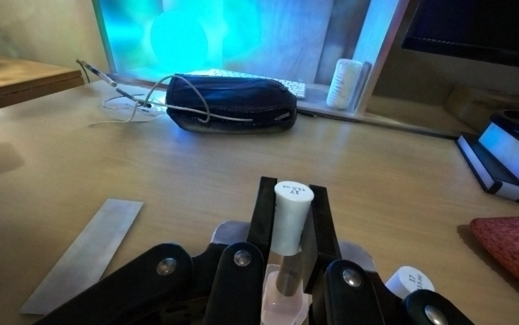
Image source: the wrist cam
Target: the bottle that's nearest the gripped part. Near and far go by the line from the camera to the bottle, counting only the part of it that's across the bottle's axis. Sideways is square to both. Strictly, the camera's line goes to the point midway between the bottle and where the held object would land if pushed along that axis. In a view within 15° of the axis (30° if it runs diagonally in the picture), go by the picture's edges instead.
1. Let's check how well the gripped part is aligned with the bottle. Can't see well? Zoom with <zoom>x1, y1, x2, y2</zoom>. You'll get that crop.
<zoom>210, 150, 360, 300</zoom>
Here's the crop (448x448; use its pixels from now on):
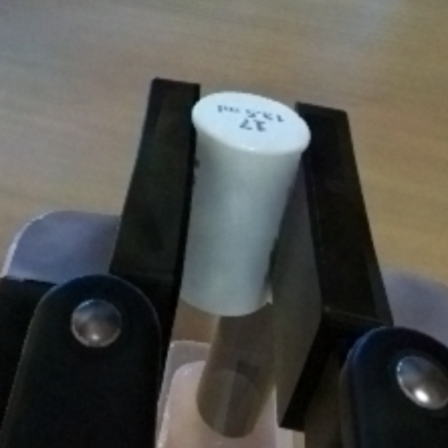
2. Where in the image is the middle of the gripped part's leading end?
[217, 274]
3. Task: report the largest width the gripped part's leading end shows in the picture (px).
114
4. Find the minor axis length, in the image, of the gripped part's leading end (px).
75
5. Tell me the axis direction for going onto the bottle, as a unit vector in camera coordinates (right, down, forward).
[-0.12, 0.82, 0.56]
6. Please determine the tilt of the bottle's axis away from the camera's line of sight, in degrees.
34.7
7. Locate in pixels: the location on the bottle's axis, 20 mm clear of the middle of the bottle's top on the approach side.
[282, 257]
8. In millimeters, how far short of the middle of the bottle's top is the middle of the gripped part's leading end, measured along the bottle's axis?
18 mm
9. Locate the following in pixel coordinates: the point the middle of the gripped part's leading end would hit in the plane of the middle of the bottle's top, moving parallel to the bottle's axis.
[198, 339]
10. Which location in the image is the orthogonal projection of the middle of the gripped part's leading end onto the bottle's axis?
[279, 265]
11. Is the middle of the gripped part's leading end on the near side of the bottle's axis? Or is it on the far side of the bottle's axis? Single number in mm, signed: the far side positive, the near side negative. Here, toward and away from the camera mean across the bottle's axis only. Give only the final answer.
-6
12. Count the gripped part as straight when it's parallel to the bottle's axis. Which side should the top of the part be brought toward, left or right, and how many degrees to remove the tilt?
Right, 3.6°
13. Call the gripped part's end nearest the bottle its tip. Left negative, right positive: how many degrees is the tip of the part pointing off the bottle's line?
3.6°
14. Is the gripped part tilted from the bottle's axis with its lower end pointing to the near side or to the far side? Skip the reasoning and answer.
Near side
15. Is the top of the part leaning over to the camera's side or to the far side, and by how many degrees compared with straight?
To the far side, 12.2 degrees.
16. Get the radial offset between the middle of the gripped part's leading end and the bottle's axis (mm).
11
